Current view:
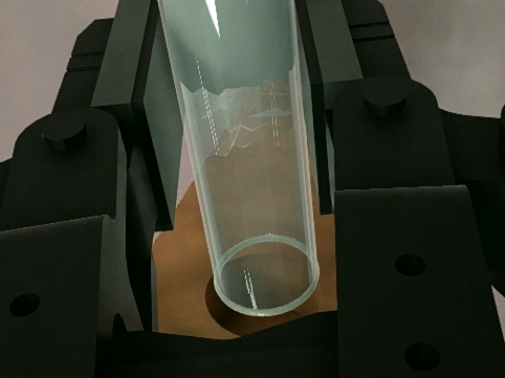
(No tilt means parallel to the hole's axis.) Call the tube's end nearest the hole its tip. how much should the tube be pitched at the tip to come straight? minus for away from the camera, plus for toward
+2°
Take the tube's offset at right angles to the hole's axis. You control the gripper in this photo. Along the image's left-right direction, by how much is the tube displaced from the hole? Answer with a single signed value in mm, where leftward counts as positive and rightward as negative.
-0.6 mm
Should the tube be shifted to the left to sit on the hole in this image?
Yes
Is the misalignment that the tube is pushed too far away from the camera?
No
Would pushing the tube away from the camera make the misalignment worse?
No
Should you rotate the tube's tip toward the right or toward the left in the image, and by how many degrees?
Toward the left, 6°
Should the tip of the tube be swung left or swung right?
It should be swung left.
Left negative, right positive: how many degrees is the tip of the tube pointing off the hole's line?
6°
